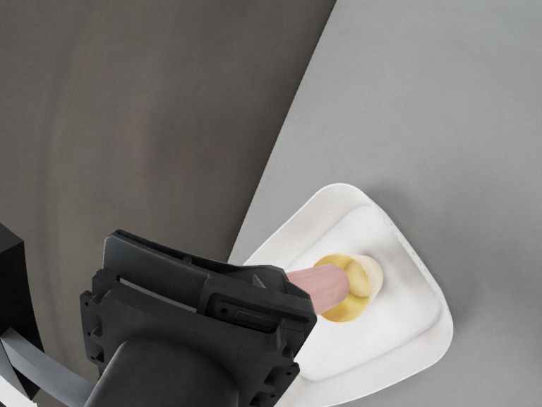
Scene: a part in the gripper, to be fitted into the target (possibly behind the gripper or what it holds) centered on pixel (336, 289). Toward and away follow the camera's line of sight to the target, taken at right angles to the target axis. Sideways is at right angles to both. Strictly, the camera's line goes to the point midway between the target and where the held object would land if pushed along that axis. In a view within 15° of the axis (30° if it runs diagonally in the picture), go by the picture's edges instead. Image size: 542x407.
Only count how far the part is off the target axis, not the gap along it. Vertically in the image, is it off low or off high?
High

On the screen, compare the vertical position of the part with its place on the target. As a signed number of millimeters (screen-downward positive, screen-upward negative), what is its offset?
-6.9 mm

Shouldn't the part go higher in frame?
No

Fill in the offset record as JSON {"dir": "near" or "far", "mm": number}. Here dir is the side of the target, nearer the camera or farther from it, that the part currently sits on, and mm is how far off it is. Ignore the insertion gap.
{"dir": "far", "mm": 2.6}
